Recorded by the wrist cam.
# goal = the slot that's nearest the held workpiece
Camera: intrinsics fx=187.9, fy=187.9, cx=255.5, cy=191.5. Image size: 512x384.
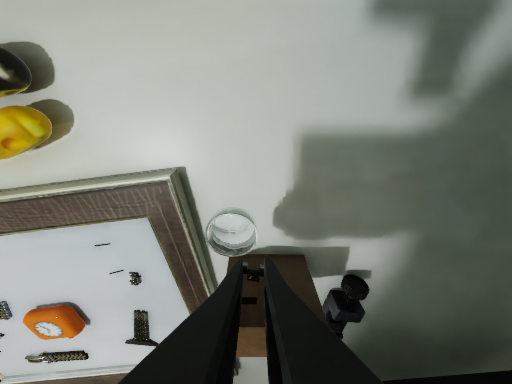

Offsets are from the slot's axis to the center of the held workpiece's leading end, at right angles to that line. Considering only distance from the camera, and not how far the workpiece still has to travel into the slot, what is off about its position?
It is too close to the camera
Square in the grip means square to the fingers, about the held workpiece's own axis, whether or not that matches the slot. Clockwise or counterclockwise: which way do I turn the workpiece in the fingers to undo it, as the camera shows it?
counterclockwise
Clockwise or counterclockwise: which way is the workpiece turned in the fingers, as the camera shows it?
clockwise
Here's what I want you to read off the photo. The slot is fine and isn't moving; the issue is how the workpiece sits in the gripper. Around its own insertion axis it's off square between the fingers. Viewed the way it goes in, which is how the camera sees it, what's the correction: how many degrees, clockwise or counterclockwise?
9 degrees counterclockwise
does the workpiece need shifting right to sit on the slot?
no
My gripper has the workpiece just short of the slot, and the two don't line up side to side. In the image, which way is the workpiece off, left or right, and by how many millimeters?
Right, 4.8 mm
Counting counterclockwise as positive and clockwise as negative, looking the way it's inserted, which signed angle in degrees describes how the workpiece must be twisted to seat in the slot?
10°
